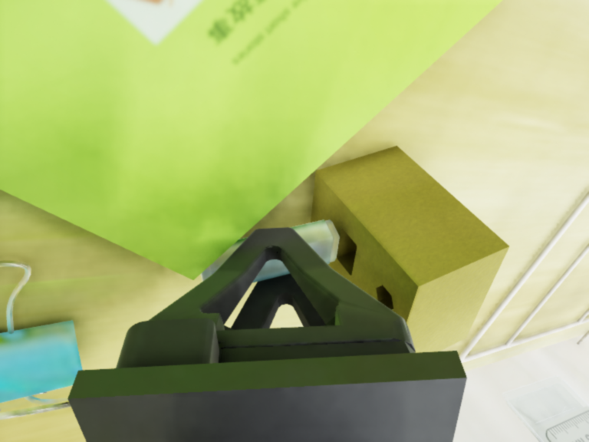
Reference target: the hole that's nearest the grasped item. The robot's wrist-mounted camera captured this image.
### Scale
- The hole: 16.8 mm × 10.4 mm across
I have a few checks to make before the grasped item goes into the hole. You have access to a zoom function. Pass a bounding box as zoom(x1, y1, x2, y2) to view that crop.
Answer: zoom(170, 110, 400, 340)
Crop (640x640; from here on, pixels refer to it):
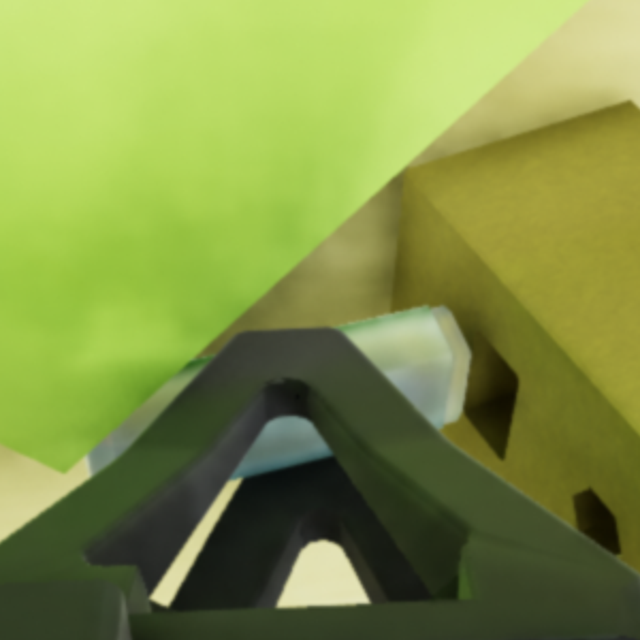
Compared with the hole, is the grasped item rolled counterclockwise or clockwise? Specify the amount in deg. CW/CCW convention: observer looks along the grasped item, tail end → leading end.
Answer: clockwise, 4°
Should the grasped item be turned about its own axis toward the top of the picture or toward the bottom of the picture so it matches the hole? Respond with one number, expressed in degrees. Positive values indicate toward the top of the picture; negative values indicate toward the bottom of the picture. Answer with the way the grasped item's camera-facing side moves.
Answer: 4
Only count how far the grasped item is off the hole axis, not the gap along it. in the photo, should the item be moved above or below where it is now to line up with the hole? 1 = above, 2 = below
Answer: 2
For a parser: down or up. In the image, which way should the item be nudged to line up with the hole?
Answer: down
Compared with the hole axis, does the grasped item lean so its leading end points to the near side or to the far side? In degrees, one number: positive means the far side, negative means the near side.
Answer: -8
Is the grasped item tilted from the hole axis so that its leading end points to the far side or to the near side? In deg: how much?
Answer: near side, 8°
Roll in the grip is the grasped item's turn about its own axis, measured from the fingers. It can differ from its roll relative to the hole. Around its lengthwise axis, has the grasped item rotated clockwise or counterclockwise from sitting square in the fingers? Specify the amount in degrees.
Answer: clockwise, 14°
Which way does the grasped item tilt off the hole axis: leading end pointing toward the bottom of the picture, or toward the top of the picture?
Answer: down
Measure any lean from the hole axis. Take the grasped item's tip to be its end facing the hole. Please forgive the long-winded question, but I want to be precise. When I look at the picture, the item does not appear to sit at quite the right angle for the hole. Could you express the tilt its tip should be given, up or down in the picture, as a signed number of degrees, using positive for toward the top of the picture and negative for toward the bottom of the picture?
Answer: +7°
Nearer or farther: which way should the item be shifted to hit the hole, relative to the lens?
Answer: Nearer
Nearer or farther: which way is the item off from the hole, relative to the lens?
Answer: Farther
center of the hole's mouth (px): (490, 396)
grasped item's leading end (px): (455, 362)
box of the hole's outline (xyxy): [462, 326, 520, 463]
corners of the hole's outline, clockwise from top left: (476, 326), (520, 378), (503, 463), (462, 412)
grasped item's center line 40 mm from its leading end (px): (166, 432)
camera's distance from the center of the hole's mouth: 20.1 cm
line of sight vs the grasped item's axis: 73°
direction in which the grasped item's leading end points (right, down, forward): [0.95, -0.21, 0.24]
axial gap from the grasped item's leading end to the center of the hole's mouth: 2.1 mm
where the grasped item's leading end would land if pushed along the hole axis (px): (468, 357)
